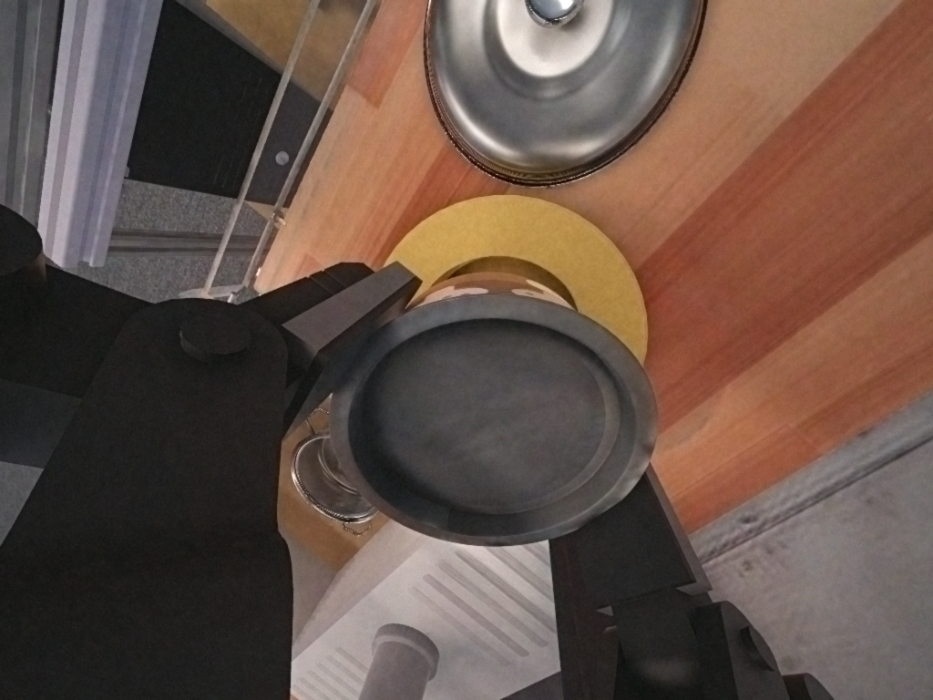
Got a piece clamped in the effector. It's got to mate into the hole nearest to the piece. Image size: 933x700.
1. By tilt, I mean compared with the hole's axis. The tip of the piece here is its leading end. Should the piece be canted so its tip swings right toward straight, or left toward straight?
Right
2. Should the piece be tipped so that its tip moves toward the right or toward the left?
Its tip should move toward the right.
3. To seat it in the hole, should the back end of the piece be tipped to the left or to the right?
left
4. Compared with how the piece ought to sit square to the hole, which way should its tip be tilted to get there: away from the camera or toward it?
Away from the camera
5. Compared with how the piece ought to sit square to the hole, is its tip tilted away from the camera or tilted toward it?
Toward it
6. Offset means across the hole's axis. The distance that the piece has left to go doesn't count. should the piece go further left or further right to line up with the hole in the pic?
further left
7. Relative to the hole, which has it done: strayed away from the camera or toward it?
away
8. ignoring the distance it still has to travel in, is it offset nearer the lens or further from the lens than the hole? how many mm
further from the lens, 1 mm
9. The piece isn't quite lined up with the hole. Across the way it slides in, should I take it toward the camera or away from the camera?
toward
